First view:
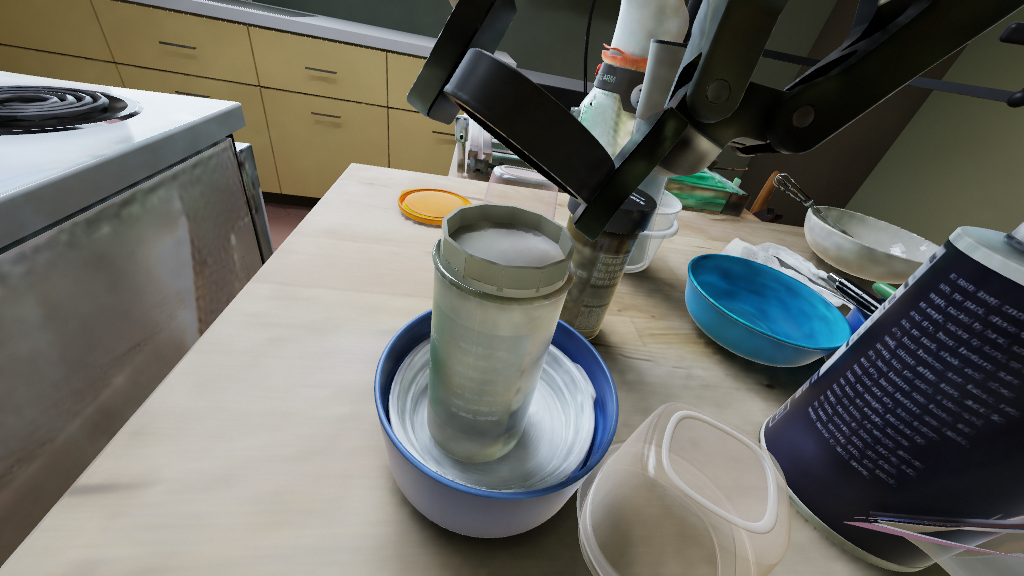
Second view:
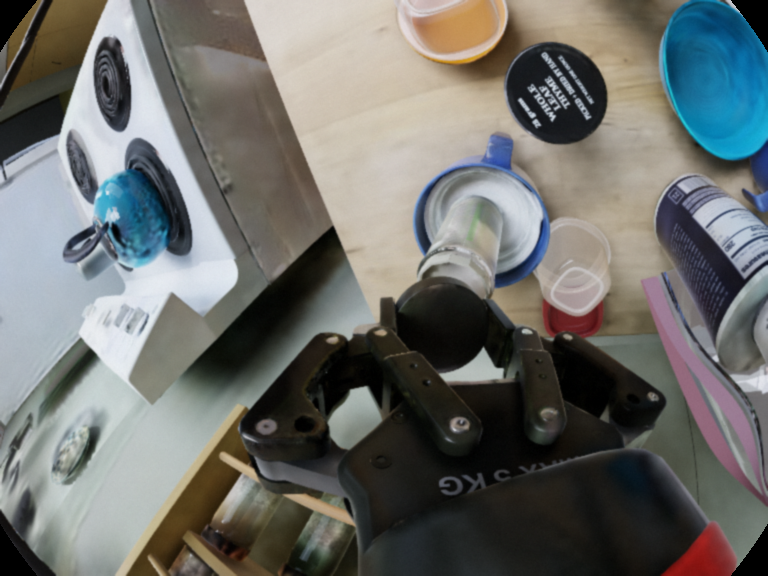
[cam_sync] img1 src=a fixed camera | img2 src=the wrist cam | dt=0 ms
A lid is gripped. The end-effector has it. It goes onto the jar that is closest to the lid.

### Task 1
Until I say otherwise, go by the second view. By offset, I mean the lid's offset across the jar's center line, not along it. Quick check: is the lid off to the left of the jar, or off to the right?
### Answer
It's off to the left.
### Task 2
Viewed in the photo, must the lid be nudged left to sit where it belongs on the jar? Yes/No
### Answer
No
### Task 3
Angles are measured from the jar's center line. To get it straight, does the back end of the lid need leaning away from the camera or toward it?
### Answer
Away from the camera
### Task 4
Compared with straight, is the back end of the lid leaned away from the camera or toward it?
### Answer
Toward the camera
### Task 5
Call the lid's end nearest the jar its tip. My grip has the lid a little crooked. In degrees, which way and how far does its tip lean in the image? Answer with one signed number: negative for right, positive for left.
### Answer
19°
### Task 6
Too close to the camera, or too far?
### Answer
Too far.
